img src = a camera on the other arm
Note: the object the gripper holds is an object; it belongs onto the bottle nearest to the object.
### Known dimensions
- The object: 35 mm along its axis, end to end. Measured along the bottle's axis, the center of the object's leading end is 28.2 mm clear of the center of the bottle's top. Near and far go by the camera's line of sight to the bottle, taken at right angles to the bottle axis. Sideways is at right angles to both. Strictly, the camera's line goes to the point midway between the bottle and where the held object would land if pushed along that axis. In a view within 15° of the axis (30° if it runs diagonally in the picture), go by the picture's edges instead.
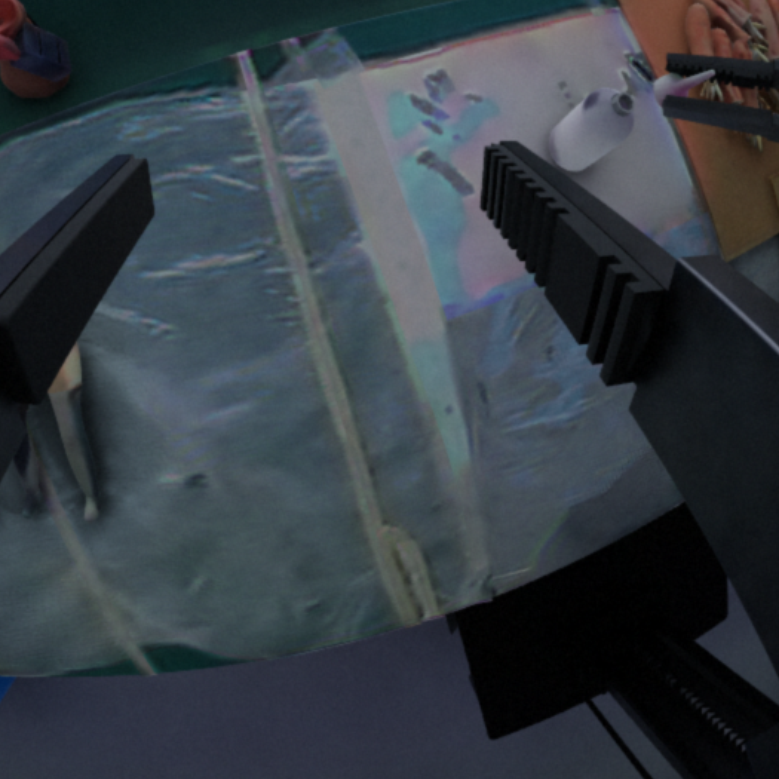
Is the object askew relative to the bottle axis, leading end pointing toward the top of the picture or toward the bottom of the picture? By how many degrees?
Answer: Up, 8°
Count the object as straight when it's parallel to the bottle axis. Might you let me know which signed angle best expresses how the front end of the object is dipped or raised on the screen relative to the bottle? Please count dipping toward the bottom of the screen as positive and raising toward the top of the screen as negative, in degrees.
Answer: -8°
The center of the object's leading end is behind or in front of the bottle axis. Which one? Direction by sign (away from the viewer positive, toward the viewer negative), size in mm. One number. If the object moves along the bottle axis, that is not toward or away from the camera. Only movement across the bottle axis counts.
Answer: 1.5
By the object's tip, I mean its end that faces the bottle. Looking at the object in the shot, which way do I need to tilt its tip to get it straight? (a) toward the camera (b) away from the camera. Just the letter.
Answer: b
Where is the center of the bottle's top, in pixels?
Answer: [625, 102]
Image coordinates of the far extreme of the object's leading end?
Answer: [670, 88]
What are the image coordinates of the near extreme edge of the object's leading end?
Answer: [655, 100]
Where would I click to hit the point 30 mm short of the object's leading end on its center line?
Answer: [706, 76]
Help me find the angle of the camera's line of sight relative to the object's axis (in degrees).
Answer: 53°
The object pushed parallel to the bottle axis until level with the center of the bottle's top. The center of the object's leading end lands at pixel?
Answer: [635, 113]
